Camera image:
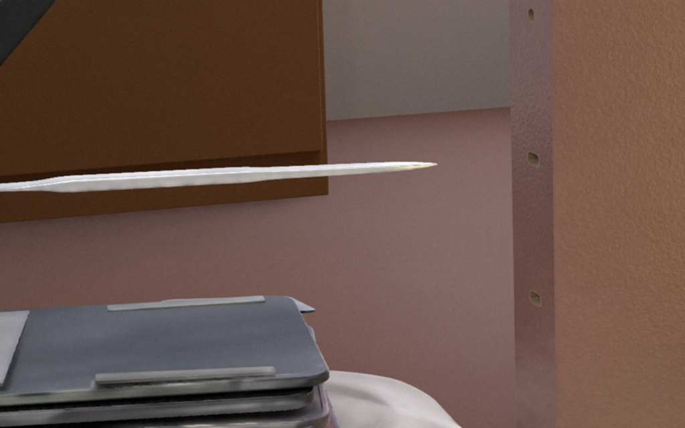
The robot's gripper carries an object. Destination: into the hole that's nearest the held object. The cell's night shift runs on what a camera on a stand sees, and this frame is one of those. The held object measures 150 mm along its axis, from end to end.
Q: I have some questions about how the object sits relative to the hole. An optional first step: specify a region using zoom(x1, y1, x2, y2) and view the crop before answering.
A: zoom(370, 20, 620, 270)
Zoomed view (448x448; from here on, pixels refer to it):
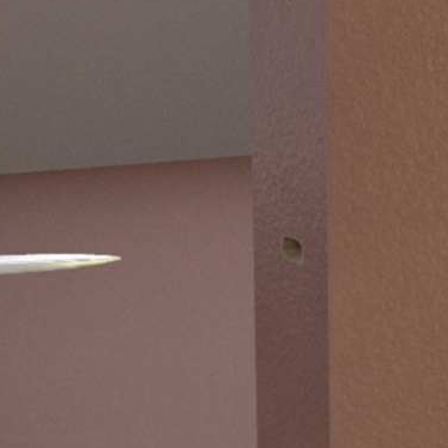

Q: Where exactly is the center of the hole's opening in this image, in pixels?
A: (292, 249)

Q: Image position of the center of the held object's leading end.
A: (120, 258)

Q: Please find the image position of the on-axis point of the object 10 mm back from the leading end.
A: (56, 261)

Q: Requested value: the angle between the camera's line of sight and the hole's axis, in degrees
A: 64.9°

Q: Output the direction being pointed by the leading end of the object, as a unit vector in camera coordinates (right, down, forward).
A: [0.93, -0.06, 0.36]

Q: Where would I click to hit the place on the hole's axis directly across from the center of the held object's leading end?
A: (127, 268)

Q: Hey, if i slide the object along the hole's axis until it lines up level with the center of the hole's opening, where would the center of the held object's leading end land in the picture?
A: (284, 239)

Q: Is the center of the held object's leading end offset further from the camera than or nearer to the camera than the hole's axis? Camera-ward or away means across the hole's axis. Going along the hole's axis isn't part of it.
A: Further

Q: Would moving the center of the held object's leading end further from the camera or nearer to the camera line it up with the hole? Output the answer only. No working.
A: Nearer

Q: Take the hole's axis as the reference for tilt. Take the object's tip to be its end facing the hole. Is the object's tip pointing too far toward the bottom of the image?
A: Yes

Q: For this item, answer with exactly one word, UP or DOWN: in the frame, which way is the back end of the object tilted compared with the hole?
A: UP

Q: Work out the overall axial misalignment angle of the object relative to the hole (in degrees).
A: 4.1°

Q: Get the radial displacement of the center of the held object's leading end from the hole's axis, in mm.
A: 2.8 mm
